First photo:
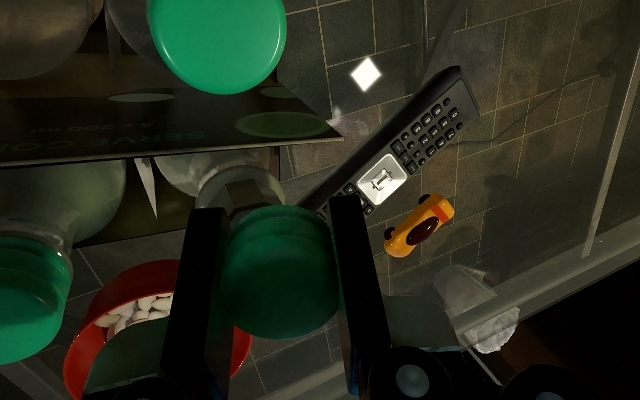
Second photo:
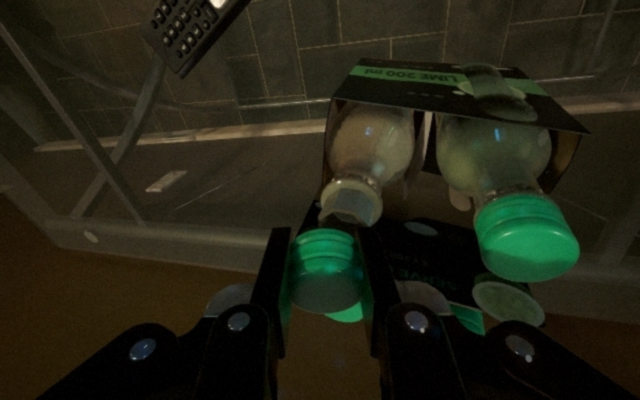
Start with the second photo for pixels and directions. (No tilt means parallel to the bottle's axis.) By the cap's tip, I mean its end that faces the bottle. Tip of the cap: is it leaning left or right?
Left.
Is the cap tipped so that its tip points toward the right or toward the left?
Its tip points toward the left.
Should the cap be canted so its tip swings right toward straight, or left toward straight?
Right
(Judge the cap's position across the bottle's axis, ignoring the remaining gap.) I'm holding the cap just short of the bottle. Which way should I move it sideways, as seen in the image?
Right.
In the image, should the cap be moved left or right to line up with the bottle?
Right
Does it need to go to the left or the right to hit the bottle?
right
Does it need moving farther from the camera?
No.
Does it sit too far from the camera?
Yes.
